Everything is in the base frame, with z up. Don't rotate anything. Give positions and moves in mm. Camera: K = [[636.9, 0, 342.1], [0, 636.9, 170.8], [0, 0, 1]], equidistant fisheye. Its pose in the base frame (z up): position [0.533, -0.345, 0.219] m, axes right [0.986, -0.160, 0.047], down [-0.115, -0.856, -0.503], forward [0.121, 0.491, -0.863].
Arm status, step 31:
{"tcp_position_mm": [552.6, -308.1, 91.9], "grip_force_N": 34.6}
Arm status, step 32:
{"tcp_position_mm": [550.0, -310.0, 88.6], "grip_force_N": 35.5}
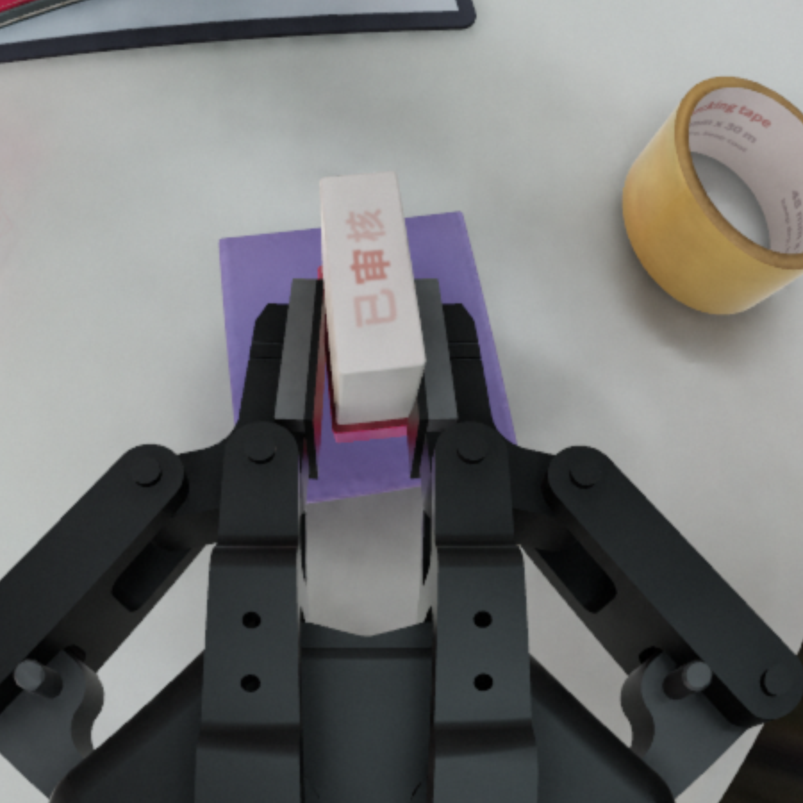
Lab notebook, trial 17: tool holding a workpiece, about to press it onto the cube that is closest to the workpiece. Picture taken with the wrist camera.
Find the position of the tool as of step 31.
[552.6, -308.1, 91.9]
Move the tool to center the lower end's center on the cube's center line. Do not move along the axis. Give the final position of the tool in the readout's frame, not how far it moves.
[550.8, -306.1, 88.6]
